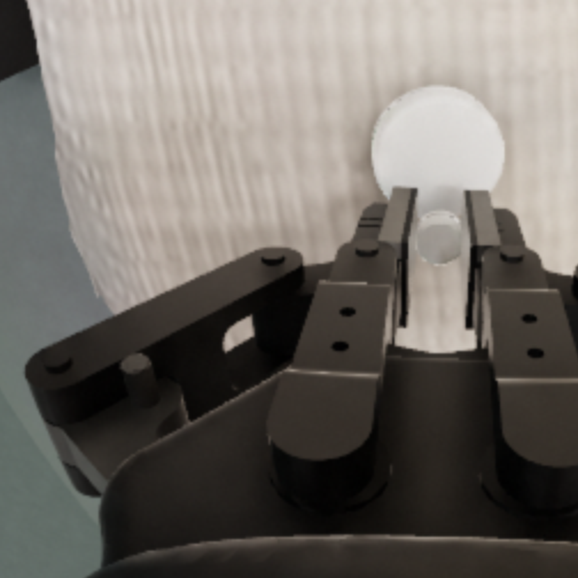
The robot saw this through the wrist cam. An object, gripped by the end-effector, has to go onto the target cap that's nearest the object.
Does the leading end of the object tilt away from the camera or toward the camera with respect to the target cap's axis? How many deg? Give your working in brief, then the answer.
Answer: If it were straight, the object would be seen about 29° from end-on
It's seen about 17° from end-on
Its back end leans 29 - 17 = 12° toward the camera, so its leading end points away from the camera
Final answer: Away, 12 degrees
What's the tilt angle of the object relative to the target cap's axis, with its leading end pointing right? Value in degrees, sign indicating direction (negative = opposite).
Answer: 6
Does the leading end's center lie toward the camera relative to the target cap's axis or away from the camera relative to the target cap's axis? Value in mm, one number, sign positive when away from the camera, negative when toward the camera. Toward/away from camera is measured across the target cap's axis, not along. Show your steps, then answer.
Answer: Leading end at (439, 233), target cap at (440, 161)
Gap along the axis ≈ 4.7 mm
Pushed straight on, it lands at (437, 226)
Its miss has a component of 59.1 px away from the camera
Scale that way ≈ 3.14 px/mm
Offset = 59.1 / 3.14 = 18.8 mm
Final answer: 18.8
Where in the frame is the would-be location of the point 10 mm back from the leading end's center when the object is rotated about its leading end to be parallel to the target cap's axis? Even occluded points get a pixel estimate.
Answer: (445, 250)
